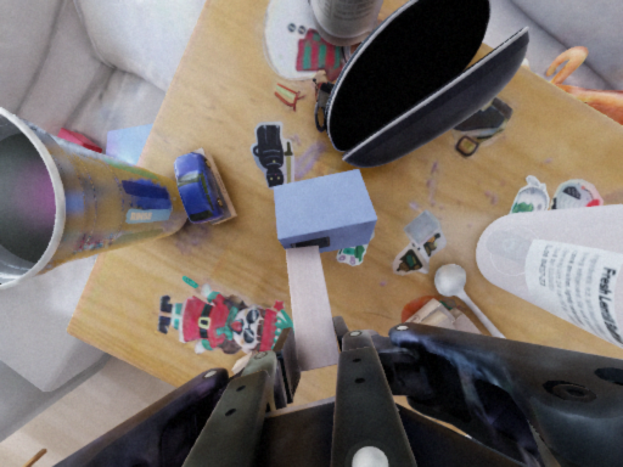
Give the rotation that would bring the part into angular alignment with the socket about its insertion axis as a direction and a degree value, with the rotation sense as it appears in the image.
anticlockwise 12 deg

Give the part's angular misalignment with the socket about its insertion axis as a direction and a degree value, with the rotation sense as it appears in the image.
clockwise 12 deg

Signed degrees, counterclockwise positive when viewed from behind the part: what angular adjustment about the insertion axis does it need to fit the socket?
+12

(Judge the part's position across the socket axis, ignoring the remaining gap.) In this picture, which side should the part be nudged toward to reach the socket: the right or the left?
It should be nudged toward the right.

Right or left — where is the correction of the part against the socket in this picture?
Right

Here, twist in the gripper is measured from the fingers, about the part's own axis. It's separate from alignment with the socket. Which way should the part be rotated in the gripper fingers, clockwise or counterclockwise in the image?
Counterclockwise

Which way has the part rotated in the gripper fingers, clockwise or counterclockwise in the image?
Clockwise

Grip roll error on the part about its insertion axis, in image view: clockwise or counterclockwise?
clockwise
